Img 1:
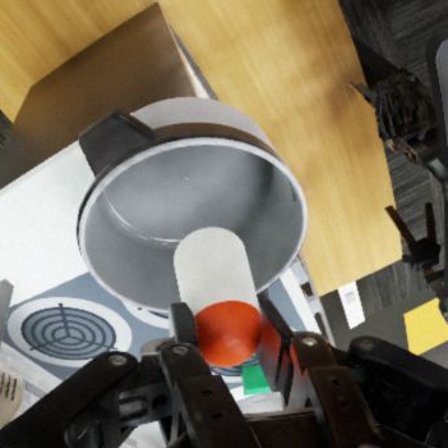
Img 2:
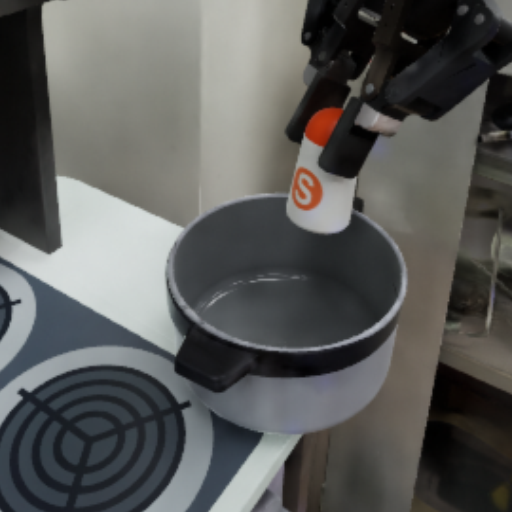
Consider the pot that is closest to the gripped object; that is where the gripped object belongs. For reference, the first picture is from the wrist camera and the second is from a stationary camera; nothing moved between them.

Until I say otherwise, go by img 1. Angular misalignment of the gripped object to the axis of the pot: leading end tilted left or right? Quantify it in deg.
1° left
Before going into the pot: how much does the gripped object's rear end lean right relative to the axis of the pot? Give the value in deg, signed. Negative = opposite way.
1
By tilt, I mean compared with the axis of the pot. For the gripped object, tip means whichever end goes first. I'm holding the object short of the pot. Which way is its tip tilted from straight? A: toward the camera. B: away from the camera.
B
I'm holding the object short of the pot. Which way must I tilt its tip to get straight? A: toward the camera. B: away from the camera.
A
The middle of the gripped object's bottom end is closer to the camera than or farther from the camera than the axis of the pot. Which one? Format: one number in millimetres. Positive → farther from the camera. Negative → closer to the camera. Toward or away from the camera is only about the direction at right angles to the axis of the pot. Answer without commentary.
-14.5
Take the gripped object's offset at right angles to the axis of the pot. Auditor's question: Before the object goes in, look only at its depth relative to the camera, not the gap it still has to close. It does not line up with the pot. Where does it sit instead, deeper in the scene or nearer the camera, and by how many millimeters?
Nearer the camera, 14.5 mm
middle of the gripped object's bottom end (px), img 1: (209, 254)
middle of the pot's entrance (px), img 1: (196, 243)
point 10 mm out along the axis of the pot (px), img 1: (198, 256)
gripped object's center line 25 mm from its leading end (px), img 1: (217, 290)
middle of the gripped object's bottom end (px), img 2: (317, 217)
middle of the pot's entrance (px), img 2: (287, 260)
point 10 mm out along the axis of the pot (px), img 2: (288, 244)
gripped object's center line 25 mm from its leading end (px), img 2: (325, 175)
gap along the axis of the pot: 23.6 mm
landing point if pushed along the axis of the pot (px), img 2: (314, 254)
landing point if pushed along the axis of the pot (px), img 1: (202, 221)
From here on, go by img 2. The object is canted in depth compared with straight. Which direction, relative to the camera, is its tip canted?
Toward the camera
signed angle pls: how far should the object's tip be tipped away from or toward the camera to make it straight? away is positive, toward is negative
+5°
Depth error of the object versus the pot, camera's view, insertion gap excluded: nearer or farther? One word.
farther
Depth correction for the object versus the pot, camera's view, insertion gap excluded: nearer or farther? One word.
nearer
